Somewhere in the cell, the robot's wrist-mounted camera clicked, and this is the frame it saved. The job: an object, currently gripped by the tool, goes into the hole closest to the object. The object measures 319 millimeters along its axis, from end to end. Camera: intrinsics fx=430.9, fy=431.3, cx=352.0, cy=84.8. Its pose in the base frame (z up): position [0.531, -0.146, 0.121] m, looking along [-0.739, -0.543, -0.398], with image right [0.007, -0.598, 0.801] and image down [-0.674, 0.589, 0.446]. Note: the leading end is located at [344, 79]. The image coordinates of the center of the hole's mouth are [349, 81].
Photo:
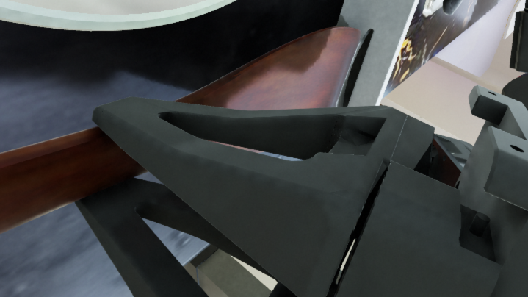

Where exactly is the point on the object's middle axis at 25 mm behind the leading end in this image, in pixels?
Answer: [330, 84]

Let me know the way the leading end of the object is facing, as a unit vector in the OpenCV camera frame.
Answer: [0.33, -0.14, 0.93]

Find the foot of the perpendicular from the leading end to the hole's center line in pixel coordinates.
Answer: [348, 81]

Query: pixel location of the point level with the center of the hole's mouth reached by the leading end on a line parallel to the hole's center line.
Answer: [344, 79]

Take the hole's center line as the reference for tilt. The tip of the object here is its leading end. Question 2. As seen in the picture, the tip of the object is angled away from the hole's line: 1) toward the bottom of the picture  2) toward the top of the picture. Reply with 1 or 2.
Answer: 1

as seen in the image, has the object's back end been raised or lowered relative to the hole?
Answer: it's been raised.

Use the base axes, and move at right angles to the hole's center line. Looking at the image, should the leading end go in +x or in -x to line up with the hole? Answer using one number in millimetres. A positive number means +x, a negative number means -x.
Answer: -0.8

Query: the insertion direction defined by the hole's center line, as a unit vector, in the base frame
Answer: [-0.49, -0.82, -0.31]

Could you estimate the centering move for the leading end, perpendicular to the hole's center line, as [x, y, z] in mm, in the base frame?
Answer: [-0.8, -0.6, 2.9]

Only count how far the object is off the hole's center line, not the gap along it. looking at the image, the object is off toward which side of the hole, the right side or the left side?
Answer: the left side

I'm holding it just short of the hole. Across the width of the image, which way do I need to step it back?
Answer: To the right.

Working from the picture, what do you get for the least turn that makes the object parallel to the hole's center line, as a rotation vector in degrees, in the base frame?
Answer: [6, -6, 6]

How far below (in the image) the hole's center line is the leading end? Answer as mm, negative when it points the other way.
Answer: -1.4

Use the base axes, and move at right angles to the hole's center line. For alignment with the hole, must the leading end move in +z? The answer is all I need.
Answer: Yes
